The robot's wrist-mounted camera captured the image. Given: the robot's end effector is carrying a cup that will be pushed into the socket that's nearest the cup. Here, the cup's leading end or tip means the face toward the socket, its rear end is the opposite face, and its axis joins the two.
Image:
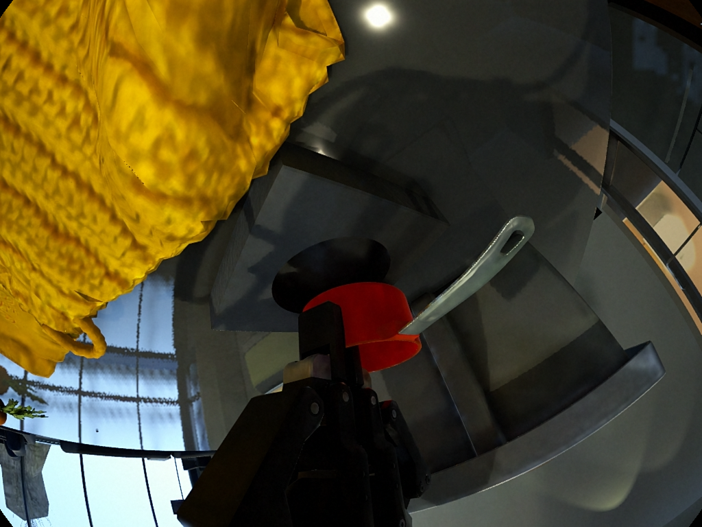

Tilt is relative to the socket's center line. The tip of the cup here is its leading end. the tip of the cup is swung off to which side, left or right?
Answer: right

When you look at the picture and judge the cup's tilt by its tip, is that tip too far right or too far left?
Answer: The tip is too far right.

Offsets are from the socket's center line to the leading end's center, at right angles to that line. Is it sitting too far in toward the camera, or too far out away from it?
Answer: Too far out away from it

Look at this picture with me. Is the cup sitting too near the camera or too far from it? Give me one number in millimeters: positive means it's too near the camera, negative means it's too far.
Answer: -23 mm

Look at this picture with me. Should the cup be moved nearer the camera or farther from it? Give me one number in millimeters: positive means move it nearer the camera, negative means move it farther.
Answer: +23 mm

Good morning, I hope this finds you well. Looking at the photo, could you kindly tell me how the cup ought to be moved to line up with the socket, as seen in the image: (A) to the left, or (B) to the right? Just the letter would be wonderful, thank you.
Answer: A

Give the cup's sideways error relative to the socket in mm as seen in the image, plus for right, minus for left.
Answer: +5 mm

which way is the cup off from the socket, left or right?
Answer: right
